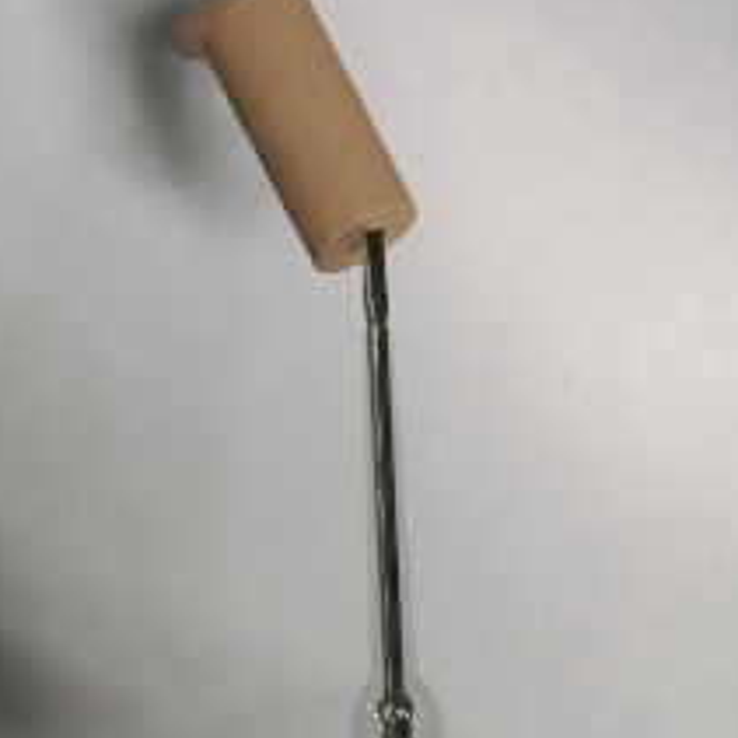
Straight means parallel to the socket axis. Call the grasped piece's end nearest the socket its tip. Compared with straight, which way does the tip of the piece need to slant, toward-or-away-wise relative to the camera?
Toward the camera
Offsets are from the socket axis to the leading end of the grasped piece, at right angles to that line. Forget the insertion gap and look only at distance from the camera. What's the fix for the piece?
Move it away from the camera.
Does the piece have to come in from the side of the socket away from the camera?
No
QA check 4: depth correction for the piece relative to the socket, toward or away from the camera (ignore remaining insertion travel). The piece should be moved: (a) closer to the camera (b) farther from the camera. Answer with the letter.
b
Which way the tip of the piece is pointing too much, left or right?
It points too much to the right.
